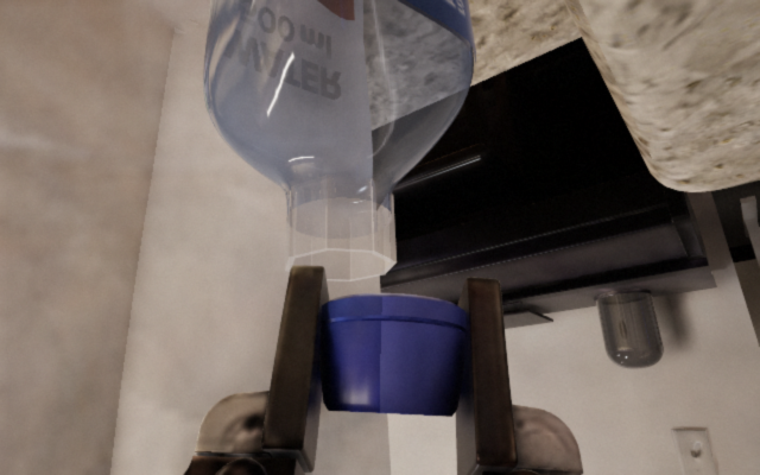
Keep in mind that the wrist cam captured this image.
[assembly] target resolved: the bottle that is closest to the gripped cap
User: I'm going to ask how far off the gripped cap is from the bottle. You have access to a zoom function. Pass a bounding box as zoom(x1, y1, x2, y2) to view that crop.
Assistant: zoom(230, 105, 600, 475)
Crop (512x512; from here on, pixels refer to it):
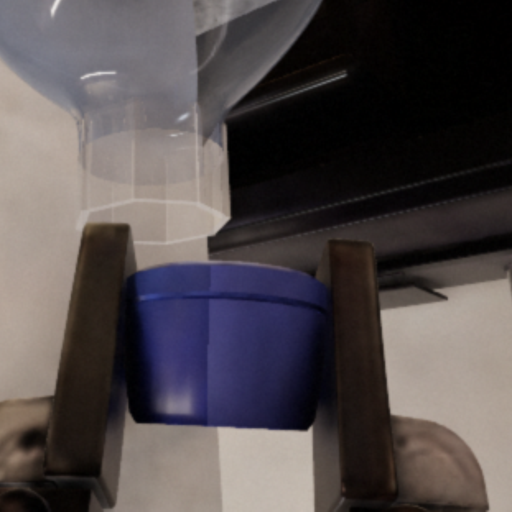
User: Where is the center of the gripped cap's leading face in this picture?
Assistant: [226, 282]
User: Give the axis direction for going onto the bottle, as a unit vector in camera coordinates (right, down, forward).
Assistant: [-0.04, -0.94, 0.35]
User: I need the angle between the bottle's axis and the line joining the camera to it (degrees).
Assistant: 72.8°
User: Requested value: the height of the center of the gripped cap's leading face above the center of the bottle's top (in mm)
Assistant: 11.0 mm
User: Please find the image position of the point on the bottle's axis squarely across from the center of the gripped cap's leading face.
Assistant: [153, 288]
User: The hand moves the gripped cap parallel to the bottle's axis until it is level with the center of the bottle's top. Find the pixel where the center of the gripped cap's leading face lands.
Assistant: [223, 216]
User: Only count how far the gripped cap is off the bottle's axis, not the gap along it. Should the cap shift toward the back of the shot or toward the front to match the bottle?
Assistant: Toward the back
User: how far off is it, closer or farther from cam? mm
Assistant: closer, 3.1 mm
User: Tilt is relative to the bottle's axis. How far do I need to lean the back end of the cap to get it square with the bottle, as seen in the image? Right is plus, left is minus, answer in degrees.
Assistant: 4.7°
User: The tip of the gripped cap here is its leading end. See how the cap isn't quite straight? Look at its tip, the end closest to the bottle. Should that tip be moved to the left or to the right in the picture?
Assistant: Left
